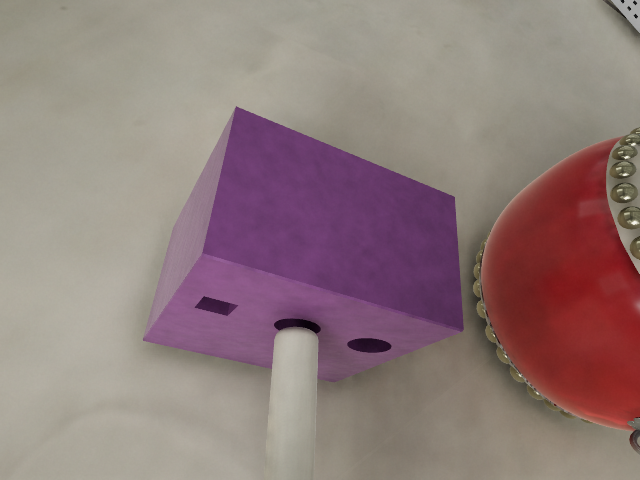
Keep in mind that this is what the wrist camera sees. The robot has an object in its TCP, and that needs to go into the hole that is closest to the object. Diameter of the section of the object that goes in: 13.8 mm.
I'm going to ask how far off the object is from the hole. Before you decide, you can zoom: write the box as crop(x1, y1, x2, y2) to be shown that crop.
crop(200, 260, 420, 480)
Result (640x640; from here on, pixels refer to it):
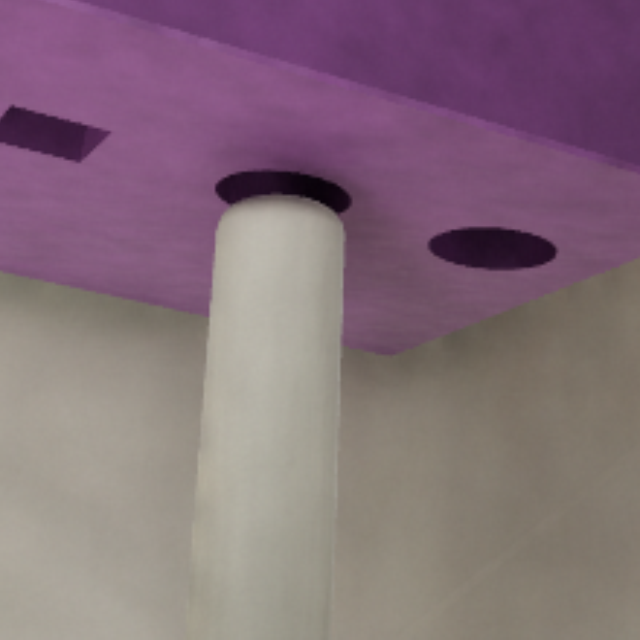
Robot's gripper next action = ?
Tilt the object's tail end 3° left, pivoting on its leading end. Shift the object 7.6 mm to the far side. Then push it straight in.
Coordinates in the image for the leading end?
[281, 209]
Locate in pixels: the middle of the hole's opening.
[283, 195]
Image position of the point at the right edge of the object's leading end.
[341, 212]
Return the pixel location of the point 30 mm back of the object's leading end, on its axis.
[266, 502]
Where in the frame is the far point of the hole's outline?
[280, 218]
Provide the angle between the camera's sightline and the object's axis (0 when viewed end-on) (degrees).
70°
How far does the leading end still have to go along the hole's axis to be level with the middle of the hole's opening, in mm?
4.3 mm
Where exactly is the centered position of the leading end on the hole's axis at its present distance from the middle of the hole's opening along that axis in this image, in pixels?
[279, 232]
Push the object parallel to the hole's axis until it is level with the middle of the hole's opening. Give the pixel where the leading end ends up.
[286, 172]
